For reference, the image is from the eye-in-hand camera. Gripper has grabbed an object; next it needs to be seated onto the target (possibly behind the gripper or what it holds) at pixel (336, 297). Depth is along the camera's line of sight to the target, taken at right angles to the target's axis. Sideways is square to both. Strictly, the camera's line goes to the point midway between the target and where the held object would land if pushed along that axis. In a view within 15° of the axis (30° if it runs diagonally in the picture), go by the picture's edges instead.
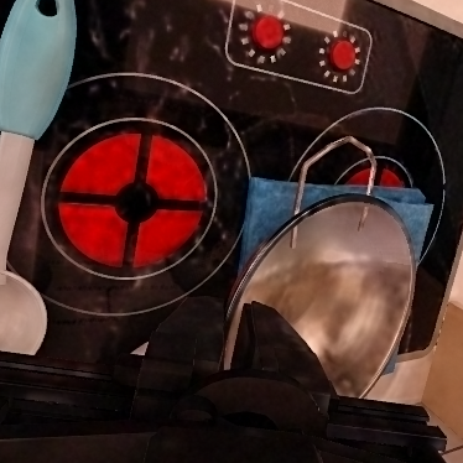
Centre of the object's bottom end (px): (288, 290)
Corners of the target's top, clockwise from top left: (255, 179), (437, 194), (392, 380), (214, 422)
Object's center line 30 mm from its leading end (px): (336, 324)
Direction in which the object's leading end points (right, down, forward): [-0.58, -0.20, 0.79]
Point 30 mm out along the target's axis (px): (378, 331)
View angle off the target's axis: 47 degrees
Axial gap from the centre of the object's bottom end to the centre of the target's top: 6 mm
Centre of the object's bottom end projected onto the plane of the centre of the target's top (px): (281, 284)
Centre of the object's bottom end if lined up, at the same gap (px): (343, 303)

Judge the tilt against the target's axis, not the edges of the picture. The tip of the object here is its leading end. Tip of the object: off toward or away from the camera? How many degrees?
Toward, 5°

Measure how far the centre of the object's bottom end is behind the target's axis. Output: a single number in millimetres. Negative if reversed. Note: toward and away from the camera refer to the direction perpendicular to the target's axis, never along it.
-32
